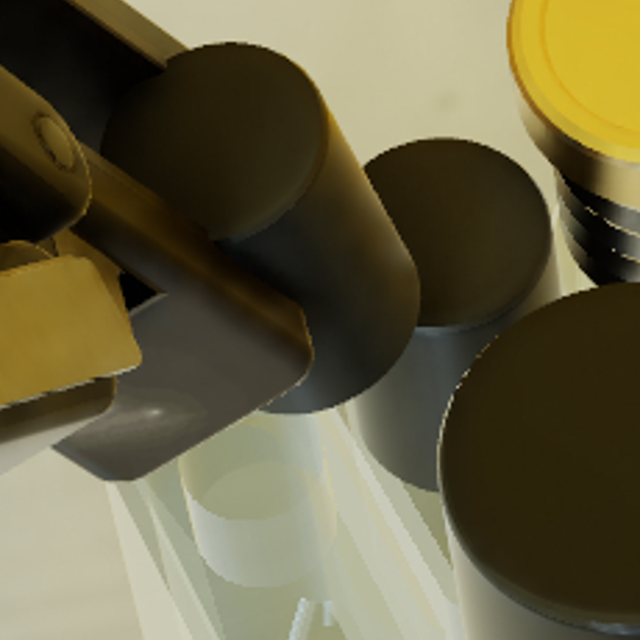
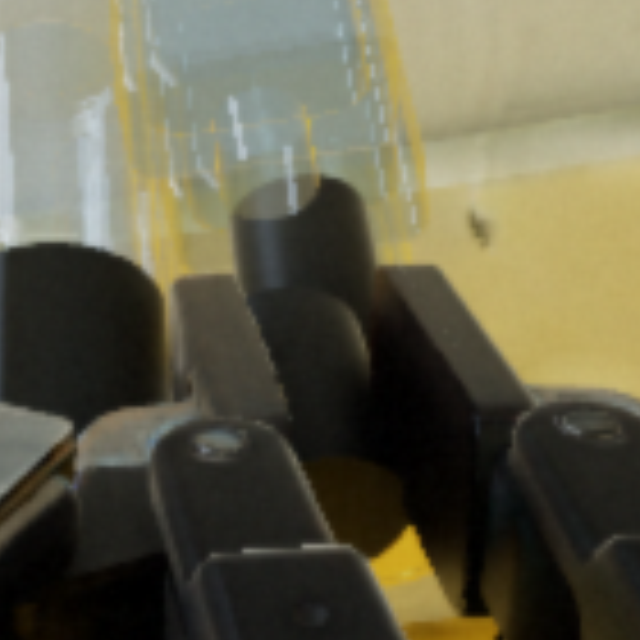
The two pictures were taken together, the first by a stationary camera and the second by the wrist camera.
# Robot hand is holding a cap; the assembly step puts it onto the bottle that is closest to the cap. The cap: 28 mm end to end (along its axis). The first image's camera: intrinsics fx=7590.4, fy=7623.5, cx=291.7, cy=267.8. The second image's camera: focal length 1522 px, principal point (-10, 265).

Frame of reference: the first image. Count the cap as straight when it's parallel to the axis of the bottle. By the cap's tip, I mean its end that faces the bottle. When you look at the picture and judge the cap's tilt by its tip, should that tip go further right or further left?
The tip should go further left.
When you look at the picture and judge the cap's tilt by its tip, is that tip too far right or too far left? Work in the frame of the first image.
The tip is too far right.
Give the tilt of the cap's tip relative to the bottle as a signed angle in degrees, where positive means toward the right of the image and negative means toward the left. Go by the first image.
+11°
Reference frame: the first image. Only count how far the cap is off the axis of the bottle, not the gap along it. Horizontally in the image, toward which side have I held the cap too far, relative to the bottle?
The right.
